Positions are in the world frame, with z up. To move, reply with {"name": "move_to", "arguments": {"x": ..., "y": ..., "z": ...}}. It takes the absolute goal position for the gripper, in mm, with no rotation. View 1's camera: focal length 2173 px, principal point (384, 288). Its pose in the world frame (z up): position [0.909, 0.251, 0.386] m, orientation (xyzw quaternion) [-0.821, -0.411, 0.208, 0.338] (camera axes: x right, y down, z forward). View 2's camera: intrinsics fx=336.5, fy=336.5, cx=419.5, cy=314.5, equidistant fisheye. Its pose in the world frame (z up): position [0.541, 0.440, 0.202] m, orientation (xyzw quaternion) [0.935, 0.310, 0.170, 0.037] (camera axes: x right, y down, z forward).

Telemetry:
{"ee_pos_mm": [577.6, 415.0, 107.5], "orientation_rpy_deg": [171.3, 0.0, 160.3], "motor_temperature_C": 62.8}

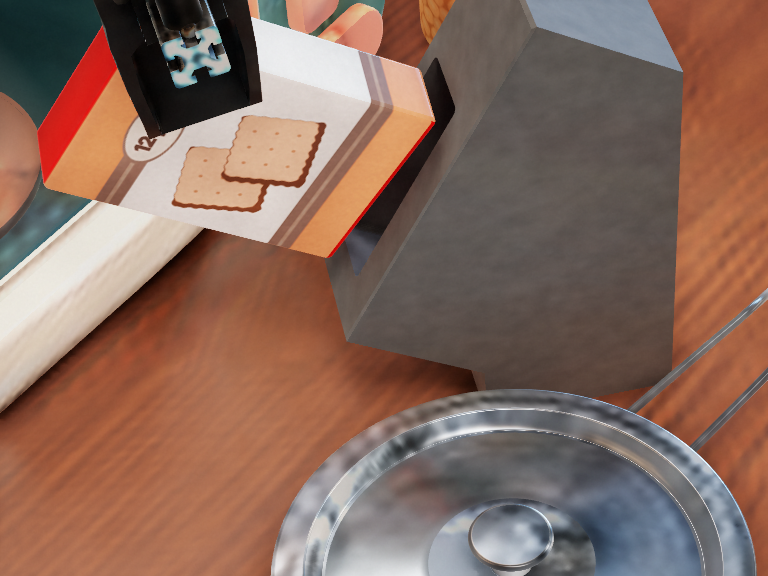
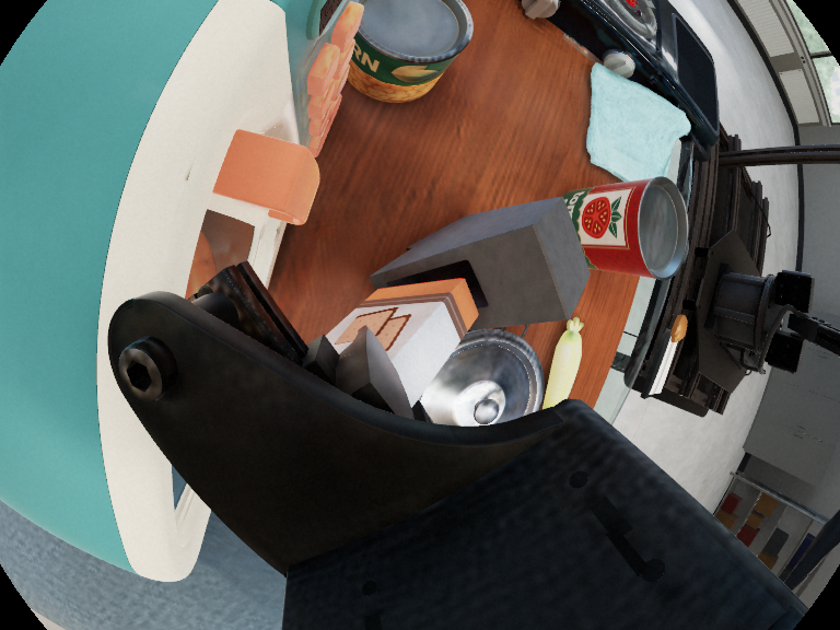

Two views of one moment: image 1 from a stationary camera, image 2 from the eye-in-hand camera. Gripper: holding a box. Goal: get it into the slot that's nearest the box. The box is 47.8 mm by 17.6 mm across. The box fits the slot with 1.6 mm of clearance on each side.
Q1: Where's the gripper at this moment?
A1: [577.6, 415.0, 107.5]
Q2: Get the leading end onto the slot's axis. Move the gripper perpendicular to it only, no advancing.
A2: {"name": "move_to", "arguments": {"x": 577.3, "y": 415.4, "z": 108.0}}
